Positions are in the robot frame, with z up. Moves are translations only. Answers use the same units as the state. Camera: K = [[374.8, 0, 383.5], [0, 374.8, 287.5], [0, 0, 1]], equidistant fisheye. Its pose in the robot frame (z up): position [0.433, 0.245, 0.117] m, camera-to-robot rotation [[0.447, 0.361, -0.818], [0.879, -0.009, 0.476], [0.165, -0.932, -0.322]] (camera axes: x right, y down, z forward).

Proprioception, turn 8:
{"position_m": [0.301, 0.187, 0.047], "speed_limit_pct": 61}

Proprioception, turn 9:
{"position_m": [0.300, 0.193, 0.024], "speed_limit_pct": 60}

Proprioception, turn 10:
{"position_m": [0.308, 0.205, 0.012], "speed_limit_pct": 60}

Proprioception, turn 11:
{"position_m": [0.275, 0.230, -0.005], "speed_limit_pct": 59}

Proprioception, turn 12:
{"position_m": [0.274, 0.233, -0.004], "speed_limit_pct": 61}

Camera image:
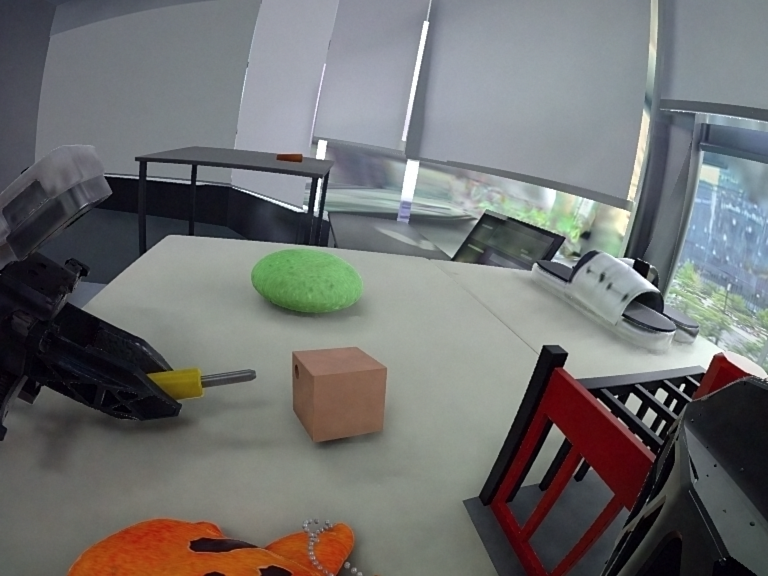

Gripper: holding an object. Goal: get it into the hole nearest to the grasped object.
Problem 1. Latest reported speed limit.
61%

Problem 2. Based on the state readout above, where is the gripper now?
[0.274, 0.233, -0.004]

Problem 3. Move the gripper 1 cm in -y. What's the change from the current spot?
[0.000, -0.010, 0.000]

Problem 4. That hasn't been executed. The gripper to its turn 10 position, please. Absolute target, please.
[0.308, 0.205, 0.012]
